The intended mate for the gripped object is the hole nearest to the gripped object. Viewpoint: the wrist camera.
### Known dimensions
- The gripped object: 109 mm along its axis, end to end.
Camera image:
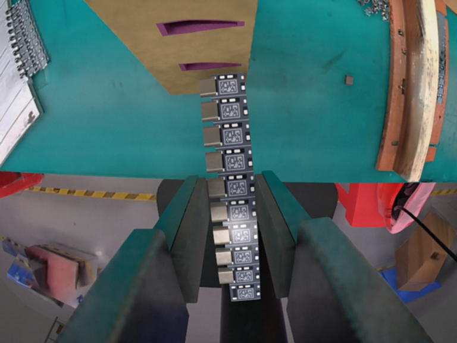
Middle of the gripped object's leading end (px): (221, 74)
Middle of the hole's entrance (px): (210, 65)
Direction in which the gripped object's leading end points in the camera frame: [-0.10, -0.99, -0.08]
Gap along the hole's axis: 5 mm
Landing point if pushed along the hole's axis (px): (221, 64)
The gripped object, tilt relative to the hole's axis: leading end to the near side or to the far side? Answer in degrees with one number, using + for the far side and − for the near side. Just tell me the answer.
-3
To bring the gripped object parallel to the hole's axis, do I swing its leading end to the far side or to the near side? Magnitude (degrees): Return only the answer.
Far side, 3 deg
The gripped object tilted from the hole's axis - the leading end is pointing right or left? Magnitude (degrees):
Left, 5 deg
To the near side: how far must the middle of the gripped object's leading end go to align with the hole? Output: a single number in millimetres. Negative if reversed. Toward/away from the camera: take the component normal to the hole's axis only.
-1
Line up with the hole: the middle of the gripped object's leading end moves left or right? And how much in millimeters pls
Left, 5 mm
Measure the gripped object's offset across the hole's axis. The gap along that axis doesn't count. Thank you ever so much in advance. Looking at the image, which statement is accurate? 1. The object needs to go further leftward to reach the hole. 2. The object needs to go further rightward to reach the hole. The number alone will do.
1
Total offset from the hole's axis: 5 mm
